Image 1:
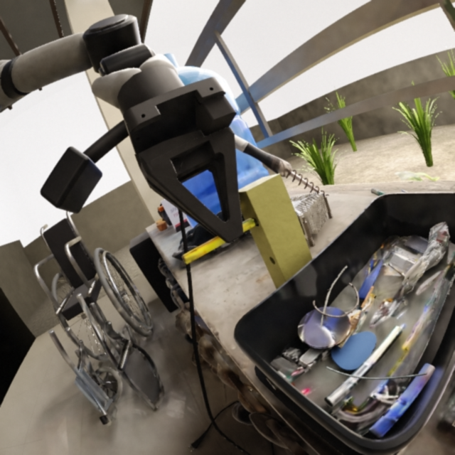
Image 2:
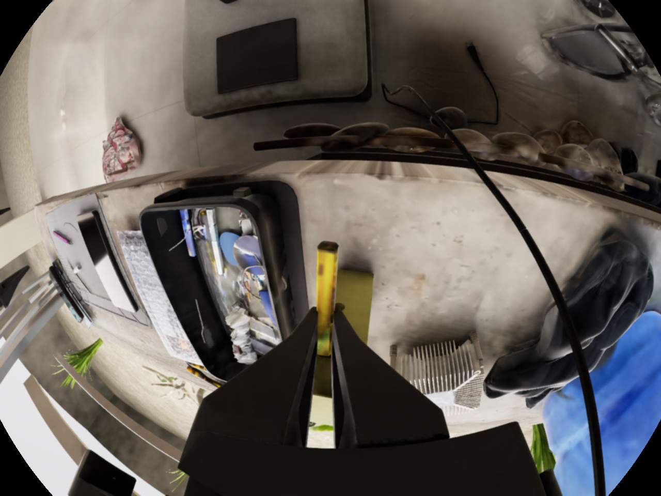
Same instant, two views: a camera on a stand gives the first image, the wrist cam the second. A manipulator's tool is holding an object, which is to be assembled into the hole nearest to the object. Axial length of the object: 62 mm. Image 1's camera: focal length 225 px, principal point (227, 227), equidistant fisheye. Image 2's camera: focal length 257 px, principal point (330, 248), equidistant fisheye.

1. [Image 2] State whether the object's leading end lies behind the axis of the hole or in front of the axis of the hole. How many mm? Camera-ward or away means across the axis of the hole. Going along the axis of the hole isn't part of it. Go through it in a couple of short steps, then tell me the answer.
Image 2: leading end at (324, 351), hole at (327, 351)
Image 1: leading end at (253, 221), hole at (255, 222)
Let g be the gap along the axis, d the offset away from image 2's camera, and s the offset to the right in image 2
s ≈ -1.6 mm
In image 2 it looks 0.0 mm out along the axis: 0.63 g + 0.78 d + 0.01 s = 0.0
In image 1 it looks 1.2 mm out along the axis: 0.93 g + 0.05 d + 0.37 s = 1.2
Solving: g = 2.0 mm, d = -1.6 mm
So: 1.6 mm in front
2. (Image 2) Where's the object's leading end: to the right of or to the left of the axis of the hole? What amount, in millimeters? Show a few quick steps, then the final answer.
Leading end at (324, 351), hole at (327, 351)
Gap along the axis ≈ 2.0 mm
Pushed straight in, it lands at (323, 354)
Its miss has a component of 3.1 px to the left
Scale that way ≈ 1.95 px/mm
Offset = 3.1 / 1.95 = 1.6 mm
So: 1.6 mm left
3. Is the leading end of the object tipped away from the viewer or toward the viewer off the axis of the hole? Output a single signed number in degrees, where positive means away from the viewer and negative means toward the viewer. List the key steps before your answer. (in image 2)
If it were straight, the object would be seen about 39° from end-on
It's seen about 38° from end-on
Its tail end leans 39 - 38 = 1° toward the viewer, so its leading end points away from the viewer
So: 1
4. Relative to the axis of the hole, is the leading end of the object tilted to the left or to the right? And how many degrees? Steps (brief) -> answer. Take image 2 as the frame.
Leading end at (324, 351)
50 mm back along its center line: (327, 271)
If it were straight, that would be at (326, 269)
The difference has a component of 1.1 px to the right
At about 2.58 px/mm, that's 1.1 / 2.58 = 0.4 mm
Its tail end leans asin(0.4 / 50) = 0° that way
So: 0°
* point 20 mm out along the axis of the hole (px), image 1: (234, 234)
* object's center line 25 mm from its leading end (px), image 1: (226, 236)
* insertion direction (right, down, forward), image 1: [0.84, -0.48, 0.26]
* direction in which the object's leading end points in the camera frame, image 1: [0.85, -0.47, 0.25]
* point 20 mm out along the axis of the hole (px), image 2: (328, 325)
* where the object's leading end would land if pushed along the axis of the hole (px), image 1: (255, 220)
